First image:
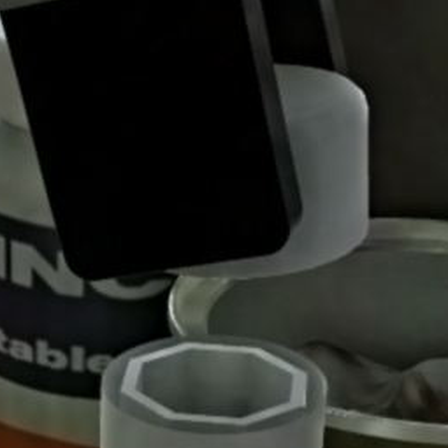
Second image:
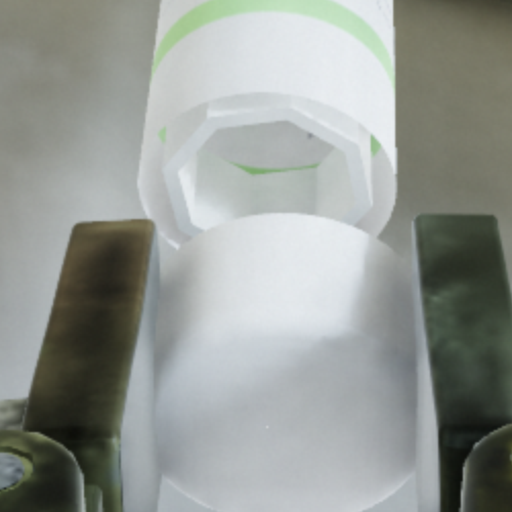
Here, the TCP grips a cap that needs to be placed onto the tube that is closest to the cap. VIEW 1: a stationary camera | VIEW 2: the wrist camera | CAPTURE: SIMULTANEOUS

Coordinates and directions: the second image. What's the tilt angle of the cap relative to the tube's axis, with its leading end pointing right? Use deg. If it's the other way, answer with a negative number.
1
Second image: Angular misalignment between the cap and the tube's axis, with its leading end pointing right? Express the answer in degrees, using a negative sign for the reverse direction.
1
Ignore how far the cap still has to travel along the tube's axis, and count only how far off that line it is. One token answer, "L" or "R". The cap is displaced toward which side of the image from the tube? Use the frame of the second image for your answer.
R
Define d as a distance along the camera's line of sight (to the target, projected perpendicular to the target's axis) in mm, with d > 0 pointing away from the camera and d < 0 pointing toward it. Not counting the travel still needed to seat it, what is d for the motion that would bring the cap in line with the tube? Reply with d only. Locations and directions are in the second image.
-1.8
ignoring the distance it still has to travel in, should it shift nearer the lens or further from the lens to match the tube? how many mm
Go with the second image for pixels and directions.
nearer the lens, 1.8 mm
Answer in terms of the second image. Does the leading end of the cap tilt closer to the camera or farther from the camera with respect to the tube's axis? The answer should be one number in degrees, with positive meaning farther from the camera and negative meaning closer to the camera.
5
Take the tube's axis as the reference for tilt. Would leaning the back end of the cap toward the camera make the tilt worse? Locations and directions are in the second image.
Yes
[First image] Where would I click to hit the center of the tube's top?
[214, 381]
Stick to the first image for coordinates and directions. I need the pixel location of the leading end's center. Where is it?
[245, 233]
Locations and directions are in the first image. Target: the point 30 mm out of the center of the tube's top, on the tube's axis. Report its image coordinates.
[229, 90]
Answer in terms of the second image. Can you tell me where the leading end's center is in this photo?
[288, 320]
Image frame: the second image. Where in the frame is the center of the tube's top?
[267, 188]
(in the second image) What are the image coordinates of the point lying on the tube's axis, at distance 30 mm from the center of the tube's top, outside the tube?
[258, 430]
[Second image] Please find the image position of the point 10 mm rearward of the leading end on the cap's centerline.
[284, 397]
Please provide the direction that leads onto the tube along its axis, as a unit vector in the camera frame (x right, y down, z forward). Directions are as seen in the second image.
[0.03, -0.60, 0.80]
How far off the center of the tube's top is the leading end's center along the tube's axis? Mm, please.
15.3 mm
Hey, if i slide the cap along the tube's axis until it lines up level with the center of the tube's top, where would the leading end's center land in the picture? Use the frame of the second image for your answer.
[290, 203]
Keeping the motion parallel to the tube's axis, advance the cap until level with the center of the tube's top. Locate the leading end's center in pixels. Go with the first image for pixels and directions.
[237, 375]
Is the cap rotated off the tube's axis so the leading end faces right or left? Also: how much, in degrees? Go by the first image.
5° right
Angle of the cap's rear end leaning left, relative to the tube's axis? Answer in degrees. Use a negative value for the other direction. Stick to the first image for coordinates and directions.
5
